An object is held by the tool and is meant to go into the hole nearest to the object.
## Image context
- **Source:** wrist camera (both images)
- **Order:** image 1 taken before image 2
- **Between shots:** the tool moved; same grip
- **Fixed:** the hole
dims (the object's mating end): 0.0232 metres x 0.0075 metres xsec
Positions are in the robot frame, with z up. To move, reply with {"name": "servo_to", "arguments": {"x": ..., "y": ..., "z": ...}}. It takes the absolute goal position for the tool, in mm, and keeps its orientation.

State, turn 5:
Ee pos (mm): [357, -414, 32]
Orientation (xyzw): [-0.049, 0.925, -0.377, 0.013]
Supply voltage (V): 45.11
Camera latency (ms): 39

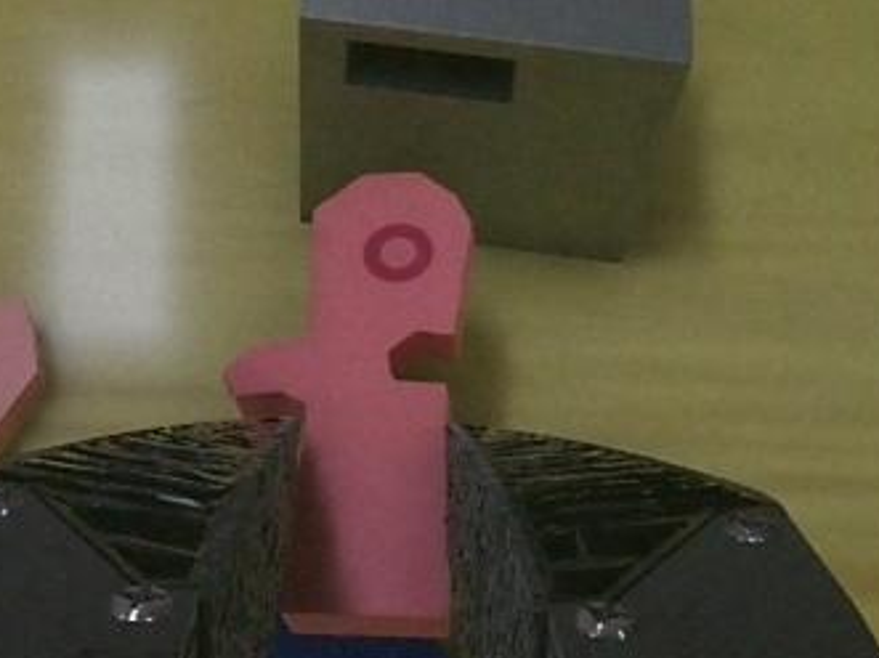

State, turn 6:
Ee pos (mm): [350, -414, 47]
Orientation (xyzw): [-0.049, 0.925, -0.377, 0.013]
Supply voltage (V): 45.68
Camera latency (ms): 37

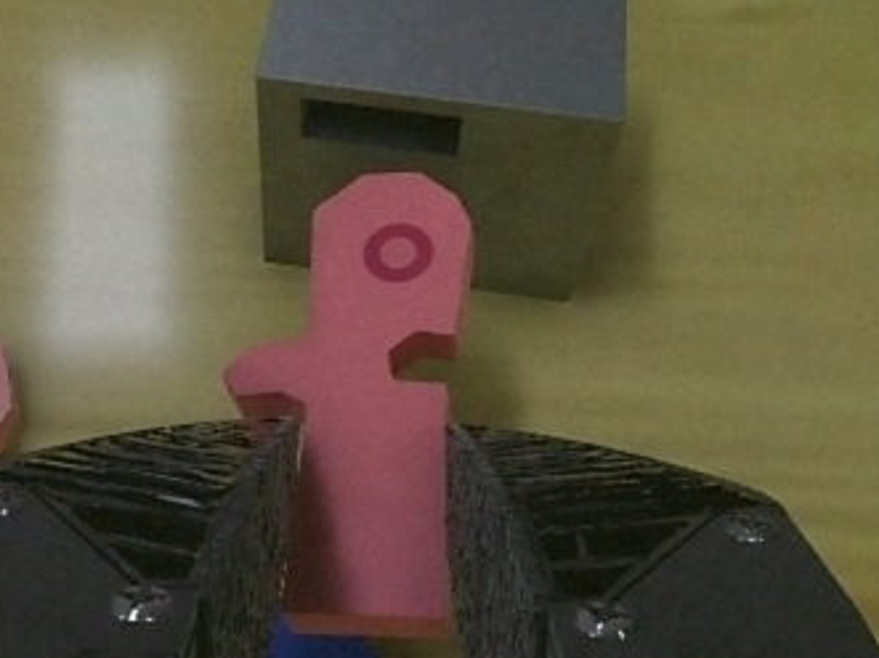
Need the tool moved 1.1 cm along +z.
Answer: {"name": "servo_to", "arguments": {"x": 350, "y": -414, "z": 58}}

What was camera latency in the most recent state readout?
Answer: 37 ms

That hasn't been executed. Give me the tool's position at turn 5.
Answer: [357, -414, 32]
